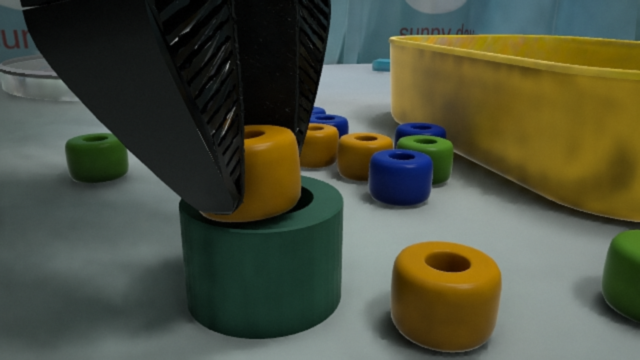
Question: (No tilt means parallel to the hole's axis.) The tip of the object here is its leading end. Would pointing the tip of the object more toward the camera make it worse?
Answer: Yes
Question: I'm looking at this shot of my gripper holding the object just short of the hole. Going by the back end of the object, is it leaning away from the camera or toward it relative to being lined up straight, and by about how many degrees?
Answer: Away from the camera, 2°
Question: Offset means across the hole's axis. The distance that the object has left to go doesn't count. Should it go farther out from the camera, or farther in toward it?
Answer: Farther out from the camera, 9 mm.
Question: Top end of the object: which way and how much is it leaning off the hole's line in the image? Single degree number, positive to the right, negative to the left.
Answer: -4°
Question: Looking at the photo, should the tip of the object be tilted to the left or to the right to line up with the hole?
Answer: To the left.
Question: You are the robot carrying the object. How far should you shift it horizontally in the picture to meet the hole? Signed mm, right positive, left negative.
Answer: +3 mm
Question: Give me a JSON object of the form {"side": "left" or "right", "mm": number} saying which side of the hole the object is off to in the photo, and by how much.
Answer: {"side": "left", "mm": 3}
